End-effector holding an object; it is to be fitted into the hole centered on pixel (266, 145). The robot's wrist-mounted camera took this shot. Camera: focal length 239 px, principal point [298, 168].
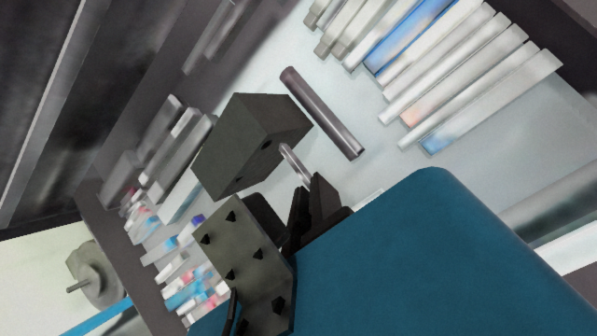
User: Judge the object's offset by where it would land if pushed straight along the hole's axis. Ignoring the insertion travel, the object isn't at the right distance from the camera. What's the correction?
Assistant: Move it farther from the camera.
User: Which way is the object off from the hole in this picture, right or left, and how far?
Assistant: Right, 9.8 mm
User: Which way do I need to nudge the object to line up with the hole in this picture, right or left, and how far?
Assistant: Left, 9.8 mm
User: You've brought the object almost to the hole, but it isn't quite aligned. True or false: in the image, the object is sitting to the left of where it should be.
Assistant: False
